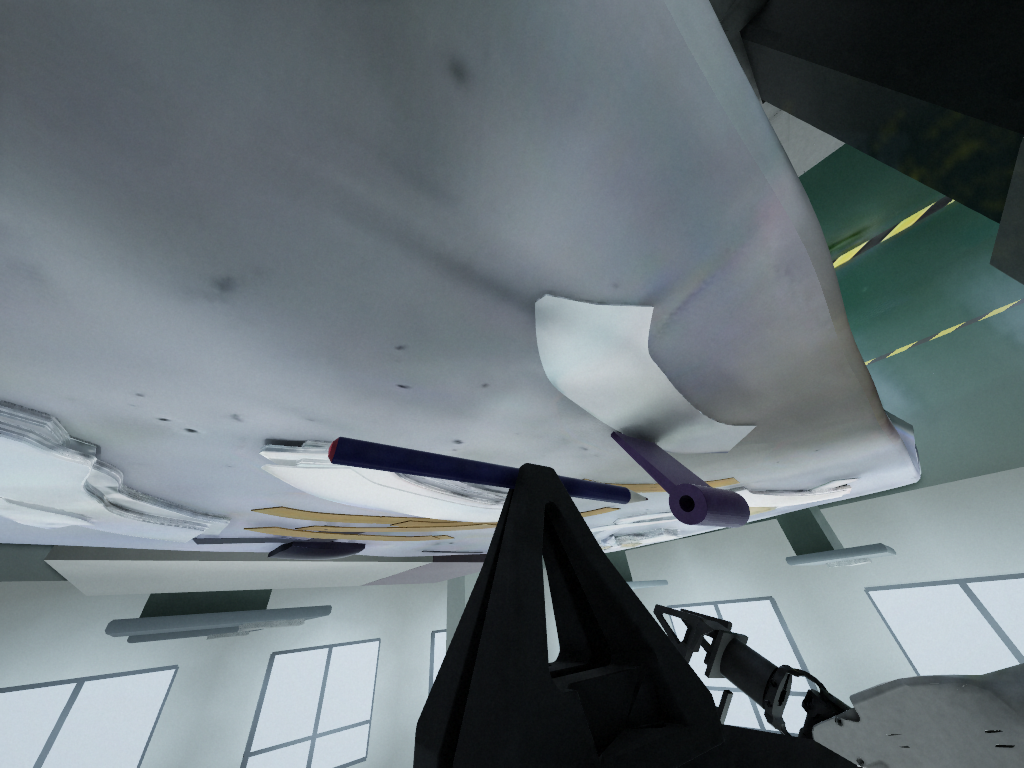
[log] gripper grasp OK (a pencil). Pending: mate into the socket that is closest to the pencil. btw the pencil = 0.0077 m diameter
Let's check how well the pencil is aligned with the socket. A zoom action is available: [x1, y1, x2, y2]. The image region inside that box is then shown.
[580, 440, 740, 600]
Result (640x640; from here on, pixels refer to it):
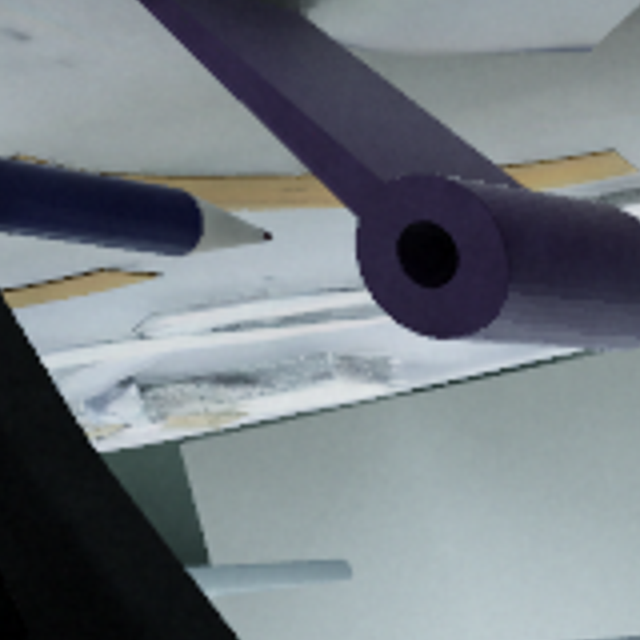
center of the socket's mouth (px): (427, 254)
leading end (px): (271, 237)
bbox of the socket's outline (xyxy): [397, 220, 458, 288]
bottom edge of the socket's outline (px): (428, 288)
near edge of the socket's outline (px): (459, 257)
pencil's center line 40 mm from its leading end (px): (37, 200)
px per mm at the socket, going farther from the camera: 7.2
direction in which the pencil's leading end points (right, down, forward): [0.84, 0.27, 0.48]
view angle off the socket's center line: 31°
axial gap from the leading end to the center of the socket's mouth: 36.5 mm
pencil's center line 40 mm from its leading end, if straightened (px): (34, 209)

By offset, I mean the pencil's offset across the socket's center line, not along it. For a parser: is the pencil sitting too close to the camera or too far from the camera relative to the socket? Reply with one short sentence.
It is too close to the camera.

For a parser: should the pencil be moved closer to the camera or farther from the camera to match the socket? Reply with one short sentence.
It should be moved farther from the camera.
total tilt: 2°
